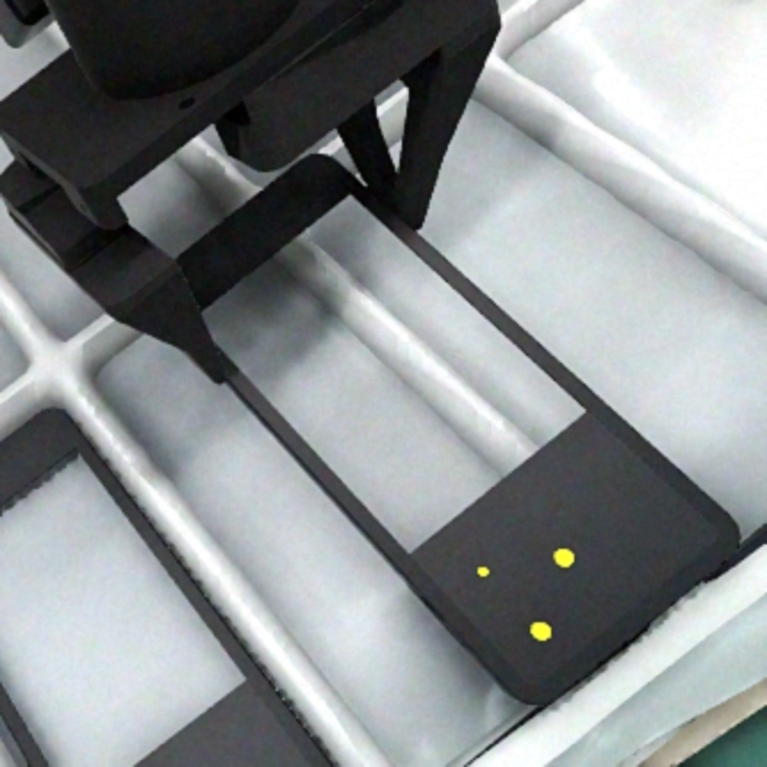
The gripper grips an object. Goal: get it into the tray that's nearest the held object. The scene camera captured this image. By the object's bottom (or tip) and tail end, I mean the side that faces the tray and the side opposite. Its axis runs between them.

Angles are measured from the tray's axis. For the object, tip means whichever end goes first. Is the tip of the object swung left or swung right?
It's swung left.

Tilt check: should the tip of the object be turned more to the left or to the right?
right

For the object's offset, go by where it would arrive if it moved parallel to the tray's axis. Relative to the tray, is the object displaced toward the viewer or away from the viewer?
Away from the viewer

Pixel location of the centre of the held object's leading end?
(409, 403)

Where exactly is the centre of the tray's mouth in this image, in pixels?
(325, 467)

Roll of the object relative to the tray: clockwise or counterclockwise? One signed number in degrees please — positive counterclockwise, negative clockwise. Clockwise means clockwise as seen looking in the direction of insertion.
1

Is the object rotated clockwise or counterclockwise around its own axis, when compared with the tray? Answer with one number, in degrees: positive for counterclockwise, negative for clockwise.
1

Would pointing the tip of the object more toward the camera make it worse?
No

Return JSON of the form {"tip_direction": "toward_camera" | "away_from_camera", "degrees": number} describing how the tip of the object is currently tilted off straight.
{"tip_direction": "away_from_camera", "degrees": 5}

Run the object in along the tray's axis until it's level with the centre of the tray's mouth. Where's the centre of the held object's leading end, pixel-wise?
(407, 417)
